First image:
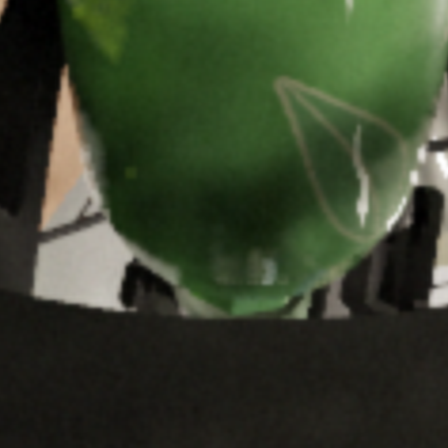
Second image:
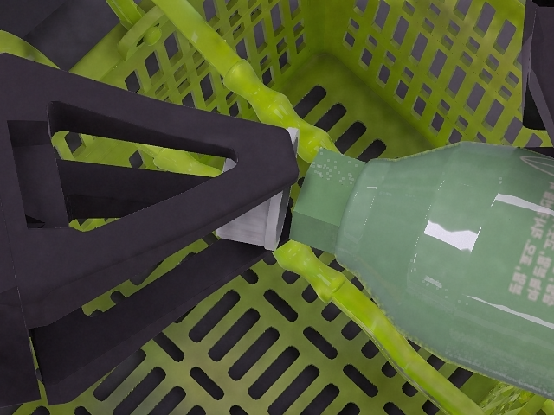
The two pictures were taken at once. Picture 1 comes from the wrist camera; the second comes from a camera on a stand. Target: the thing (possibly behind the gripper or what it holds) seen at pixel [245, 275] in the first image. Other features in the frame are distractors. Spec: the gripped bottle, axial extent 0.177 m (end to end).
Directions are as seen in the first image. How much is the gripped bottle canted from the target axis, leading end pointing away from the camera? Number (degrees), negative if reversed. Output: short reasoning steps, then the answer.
If it were straight, the gripped bottle would be seen about 20° from end-on
It's seen about 29° from end-on
Its tail end leans 29 - 20 = 9° farther from the camera, so its leading end points closer to the camera
So: -9

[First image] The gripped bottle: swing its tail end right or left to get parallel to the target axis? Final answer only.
left
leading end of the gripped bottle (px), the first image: [244, 268]
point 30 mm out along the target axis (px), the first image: [233, 231]
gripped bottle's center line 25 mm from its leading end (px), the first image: [247, 213]
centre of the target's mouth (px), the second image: [286, 189]
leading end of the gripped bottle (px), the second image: [308, 193]
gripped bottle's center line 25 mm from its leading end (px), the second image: [398, 225]
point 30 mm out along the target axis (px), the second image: [400, 212]
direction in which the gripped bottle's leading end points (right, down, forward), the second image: [-0.93, -0.32, 0.19]
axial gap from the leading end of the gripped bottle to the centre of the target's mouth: 5.8 mm
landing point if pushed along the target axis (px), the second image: [286, 189]
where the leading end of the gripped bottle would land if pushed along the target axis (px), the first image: [246, 275]

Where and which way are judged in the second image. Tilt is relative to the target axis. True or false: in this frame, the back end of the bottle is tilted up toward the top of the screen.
False

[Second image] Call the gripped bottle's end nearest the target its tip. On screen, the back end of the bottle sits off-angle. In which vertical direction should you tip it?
Up
